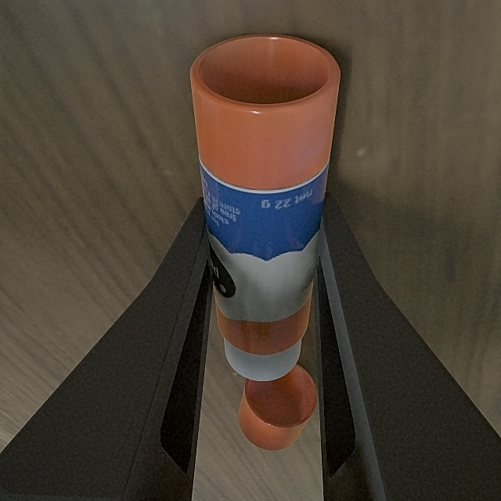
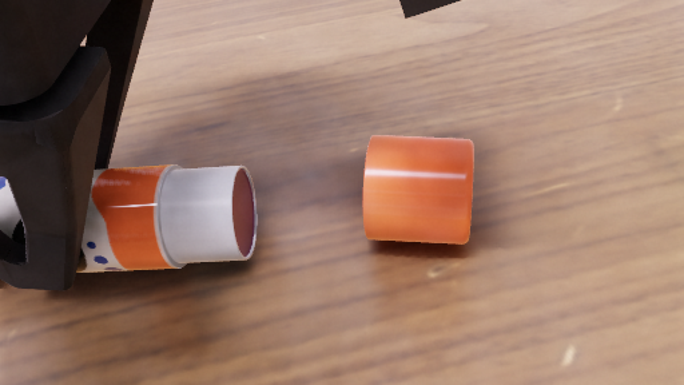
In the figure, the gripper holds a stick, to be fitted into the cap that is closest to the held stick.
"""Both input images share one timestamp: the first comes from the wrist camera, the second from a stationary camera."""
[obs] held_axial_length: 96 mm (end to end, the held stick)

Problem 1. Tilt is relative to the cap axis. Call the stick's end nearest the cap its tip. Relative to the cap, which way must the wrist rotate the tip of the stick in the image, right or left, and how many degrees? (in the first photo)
Left, 8 degrees
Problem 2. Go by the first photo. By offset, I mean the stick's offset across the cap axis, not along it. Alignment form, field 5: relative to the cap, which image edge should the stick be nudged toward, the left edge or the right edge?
Right edge
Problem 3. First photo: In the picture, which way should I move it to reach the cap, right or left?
right
